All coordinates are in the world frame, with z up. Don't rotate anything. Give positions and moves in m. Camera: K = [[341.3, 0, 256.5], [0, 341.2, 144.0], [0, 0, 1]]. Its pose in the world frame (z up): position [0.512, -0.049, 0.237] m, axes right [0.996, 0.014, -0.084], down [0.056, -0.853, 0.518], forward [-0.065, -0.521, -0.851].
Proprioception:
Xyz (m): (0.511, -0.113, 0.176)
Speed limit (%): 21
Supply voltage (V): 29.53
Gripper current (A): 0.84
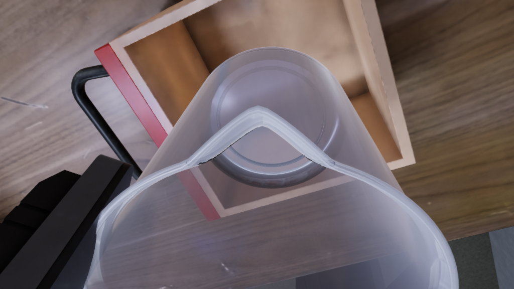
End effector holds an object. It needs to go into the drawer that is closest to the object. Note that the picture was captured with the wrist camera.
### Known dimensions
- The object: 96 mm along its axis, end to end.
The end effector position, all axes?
(0.511, -0.113, 0.176)
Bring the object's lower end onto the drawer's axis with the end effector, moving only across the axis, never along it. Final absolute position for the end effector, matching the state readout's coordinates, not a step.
(0.510, -0.112, 0.176)
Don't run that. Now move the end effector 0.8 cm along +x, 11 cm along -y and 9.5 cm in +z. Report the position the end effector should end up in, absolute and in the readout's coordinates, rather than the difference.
(0.519, -0.223, 0.271)
